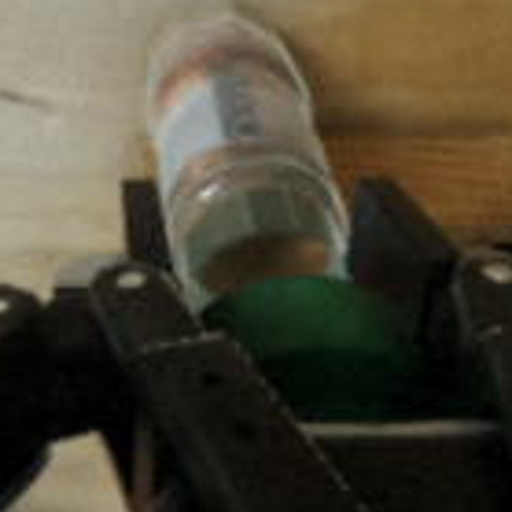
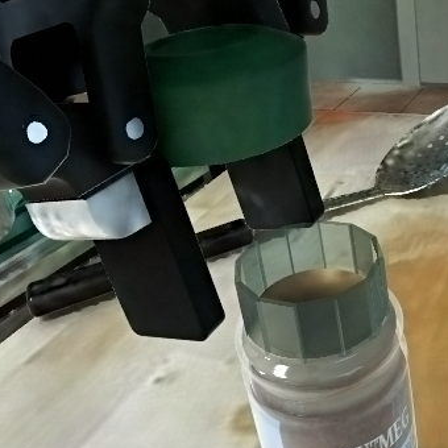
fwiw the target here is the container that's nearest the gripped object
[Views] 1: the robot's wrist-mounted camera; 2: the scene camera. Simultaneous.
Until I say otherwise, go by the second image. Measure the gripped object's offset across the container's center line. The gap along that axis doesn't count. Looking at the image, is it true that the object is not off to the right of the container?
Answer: Yes

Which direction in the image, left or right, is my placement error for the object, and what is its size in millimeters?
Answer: Left, 13.2 mm

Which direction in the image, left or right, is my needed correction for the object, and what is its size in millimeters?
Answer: Right, 13.2 mm

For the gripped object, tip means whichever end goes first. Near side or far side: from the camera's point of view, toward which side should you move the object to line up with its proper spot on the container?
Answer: Near side

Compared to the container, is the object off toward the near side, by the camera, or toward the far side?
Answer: Toward the far side, 4.7 mm.

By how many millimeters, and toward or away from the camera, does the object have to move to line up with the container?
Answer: 4.7 mm toward the camera.
